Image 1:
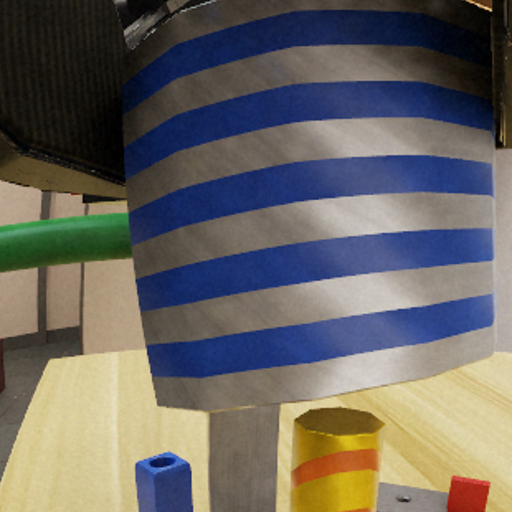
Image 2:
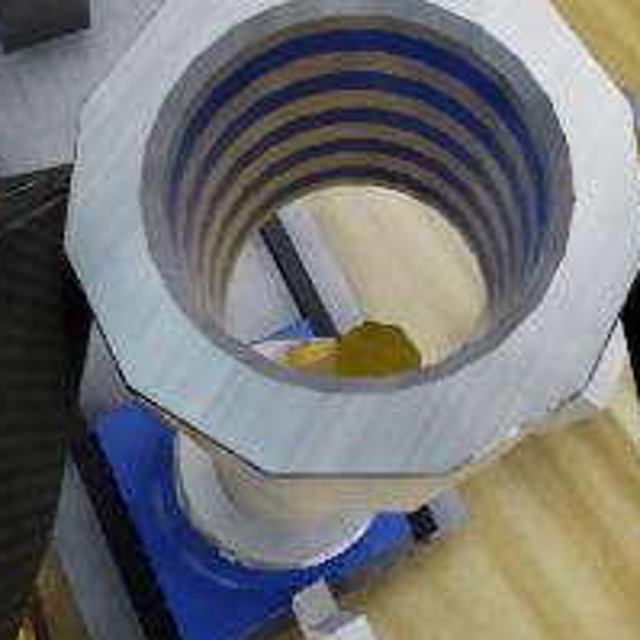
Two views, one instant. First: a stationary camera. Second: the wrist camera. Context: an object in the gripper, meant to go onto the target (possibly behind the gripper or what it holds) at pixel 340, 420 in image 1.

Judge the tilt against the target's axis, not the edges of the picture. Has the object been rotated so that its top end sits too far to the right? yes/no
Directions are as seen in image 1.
no
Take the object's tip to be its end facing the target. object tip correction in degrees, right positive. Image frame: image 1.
-12
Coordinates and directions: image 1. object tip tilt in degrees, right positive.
12
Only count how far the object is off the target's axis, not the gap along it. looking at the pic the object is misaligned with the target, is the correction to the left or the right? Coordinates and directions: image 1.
to the right
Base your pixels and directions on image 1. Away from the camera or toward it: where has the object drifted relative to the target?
Away from it
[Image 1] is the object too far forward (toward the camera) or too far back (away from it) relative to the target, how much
too far back, 6.3 mm
